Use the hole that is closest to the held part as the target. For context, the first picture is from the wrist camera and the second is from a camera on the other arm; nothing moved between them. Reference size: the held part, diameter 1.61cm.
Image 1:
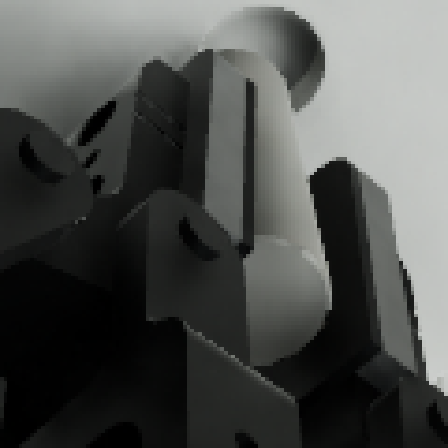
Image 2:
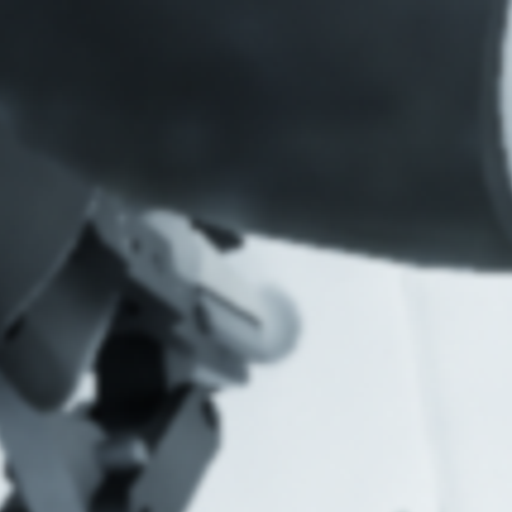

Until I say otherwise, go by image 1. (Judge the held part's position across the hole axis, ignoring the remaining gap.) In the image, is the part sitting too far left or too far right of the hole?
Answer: Left
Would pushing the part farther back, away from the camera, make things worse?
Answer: Yes
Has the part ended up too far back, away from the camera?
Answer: Yes
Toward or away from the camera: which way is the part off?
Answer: Away from the camera
